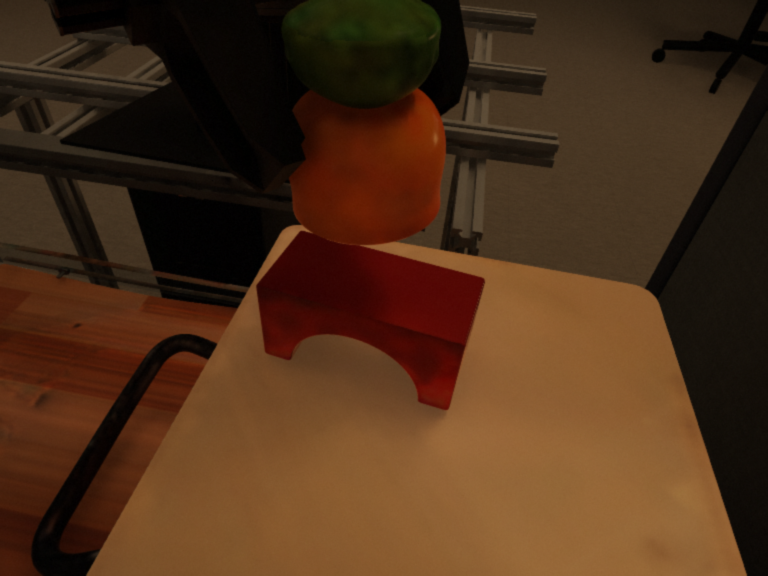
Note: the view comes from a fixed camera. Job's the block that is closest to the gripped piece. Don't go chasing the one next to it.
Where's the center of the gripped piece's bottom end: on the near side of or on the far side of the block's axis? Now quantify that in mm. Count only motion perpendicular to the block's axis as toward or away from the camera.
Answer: near side, 0.4 mm
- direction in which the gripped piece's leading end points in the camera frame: [0.00, 0.74, 0.68]
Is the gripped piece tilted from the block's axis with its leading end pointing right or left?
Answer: right
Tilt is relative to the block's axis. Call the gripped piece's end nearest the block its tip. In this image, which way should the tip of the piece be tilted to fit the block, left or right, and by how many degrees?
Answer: Left, 4 degrees
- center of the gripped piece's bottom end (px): x=366, y=202
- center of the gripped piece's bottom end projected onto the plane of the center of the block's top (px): x=363, y=281
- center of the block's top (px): x=373, y=280
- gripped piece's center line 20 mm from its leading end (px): x=364, y=126
